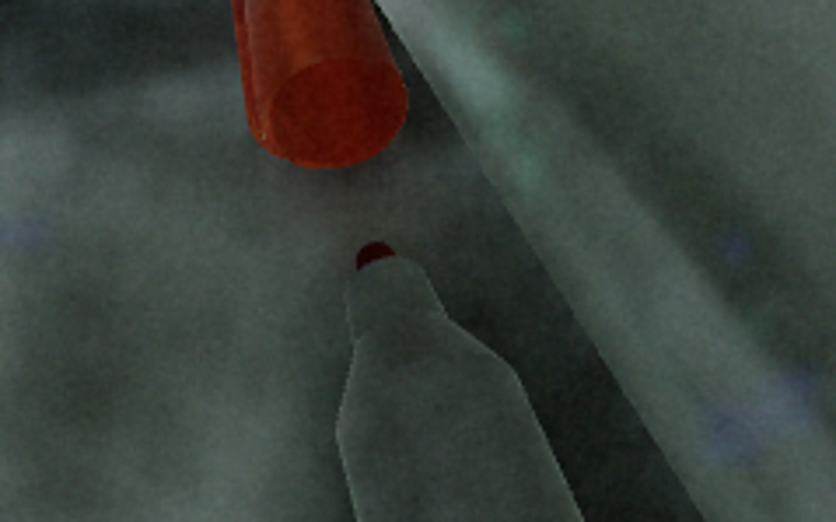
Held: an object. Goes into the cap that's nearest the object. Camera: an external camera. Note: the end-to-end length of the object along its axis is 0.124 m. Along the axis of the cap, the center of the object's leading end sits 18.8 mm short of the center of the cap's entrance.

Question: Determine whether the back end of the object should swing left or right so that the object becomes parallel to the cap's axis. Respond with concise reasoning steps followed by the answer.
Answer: Leading end at (371, 248)
20 mm back along its center line: (446, 462)
If it were straight, that would be at (429, 466)
The difference has a component of 16.5 px right
At about 14.51 px/mm, that's 16.5 / 14.51 = 1.1 mm
Its back end leans asin(1.1 / 20) = 3° that way, so its leading end points left
Answer: Left
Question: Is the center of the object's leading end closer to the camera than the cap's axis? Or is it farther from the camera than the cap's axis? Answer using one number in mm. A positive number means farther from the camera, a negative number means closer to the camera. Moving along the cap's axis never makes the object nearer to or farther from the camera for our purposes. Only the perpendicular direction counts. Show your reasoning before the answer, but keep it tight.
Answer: Leading end at (371, 248), cap at (335, 113)
Gap along the axis ≈ 18.8 mm
Pushed straight in, it lands at (336, 116)
Its miss has a component of 3.1 px farther from the camera
Scale that way ≈ 7.24 px/mm
Offset = 3.1 / 7.24 = 0.4 mm
Answer: 0.4
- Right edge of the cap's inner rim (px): (399, 96)
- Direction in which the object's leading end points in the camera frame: [-0.22, -0.63, 0.75]
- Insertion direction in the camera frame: [-0.17, -0.64, 0.75]
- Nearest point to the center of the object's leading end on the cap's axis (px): (370, 245)
